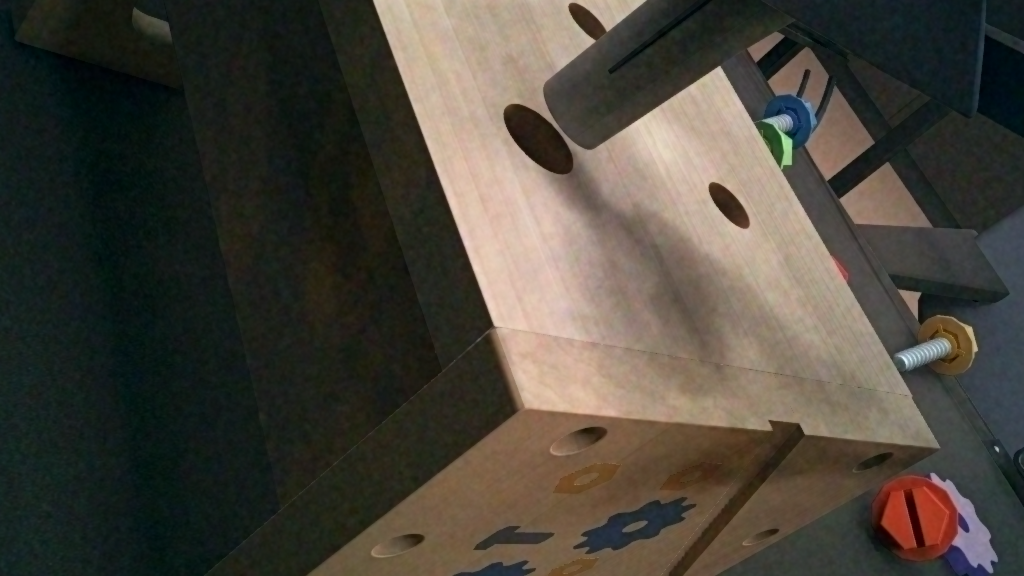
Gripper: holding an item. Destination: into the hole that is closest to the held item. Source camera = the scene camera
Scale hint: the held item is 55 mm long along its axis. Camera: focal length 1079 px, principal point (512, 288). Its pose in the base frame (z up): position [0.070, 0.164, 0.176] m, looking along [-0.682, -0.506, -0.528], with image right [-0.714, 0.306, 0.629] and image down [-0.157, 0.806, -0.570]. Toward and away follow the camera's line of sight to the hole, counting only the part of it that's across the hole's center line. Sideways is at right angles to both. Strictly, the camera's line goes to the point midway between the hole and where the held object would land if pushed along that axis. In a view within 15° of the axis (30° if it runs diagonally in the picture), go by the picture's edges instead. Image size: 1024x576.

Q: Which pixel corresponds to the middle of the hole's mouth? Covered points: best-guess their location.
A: (539, 138)
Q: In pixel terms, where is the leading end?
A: (569, 115)
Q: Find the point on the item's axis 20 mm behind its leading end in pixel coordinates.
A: (661, 48)
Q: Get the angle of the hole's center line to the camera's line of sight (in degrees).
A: 65
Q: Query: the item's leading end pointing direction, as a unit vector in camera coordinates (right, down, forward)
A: [-0.73, 0.48, 0.49]
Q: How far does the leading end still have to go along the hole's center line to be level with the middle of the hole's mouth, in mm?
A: 6 mm
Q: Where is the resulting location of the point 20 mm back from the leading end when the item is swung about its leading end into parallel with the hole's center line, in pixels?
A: (649, 36)
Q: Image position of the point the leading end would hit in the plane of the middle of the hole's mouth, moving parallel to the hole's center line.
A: (545, 139)
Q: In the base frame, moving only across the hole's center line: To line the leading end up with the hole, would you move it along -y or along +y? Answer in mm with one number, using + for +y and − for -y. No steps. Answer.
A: 1
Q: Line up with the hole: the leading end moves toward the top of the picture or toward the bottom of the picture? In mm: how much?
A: 1 mm up
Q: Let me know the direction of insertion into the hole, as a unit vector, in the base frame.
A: [0.00, 0.00, -1.00]
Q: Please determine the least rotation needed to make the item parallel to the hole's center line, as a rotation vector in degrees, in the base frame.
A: [5, 7, 0]
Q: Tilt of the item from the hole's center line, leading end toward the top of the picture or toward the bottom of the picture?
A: Up
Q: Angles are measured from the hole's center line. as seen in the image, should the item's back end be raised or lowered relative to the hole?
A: it should be raised.
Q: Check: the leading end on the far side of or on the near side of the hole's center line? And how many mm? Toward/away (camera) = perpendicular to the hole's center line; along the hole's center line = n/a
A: 2 mm to the far side
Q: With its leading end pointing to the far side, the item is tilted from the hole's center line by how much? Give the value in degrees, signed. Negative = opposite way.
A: -2
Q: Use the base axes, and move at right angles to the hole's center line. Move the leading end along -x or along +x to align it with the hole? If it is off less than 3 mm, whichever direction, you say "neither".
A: neither
